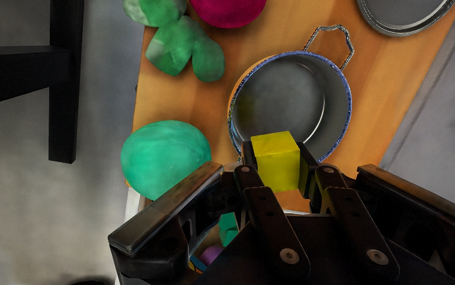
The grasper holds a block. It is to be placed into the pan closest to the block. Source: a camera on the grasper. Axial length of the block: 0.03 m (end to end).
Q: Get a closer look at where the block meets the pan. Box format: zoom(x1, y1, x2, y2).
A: zoom(110, 0, 380, 270)
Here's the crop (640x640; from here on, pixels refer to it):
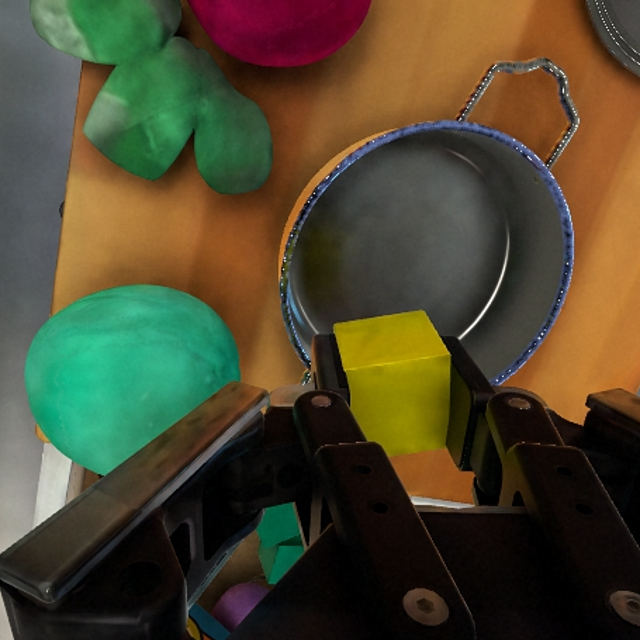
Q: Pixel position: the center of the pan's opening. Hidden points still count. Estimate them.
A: (430, 282)
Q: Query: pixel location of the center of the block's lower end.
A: (380, 358)
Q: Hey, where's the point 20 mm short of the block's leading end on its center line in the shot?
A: (396, 391)
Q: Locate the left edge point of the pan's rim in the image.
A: (287, 288)
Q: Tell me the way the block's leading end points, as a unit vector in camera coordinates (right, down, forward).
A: [-0.06, -0.41, 0.91]
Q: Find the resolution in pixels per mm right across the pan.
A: 2.9
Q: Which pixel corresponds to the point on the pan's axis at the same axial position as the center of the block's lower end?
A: (453, 300)
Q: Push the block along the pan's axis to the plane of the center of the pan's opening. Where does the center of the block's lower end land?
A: (364, 336)
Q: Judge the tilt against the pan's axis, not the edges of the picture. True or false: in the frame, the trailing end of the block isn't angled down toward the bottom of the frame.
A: False
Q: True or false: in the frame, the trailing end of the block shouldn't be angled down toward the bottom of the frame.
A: True
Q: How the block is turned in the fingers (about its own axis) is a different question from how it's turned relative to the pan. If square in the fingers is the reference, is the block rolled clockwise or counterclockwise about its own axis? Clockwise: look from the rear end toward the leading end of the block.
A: Counterclockwise
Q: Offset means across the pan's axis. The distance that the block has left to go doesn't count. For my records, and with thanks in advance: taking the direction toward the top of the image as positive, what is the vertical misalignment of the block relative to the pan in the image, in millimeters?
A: -17.8 mm
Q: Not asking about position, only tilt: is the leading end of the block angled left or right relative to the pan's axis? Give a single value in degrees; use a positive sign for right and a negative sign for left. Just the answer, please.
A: 4
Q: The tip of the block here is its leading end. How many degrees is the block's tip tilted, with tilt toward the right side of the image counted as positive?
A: 4°
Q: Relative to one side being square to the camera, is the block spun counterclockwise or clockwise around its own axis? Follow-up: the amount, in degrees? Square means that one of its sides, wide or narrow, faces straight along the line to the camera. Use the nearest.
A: 21 deg clockwise
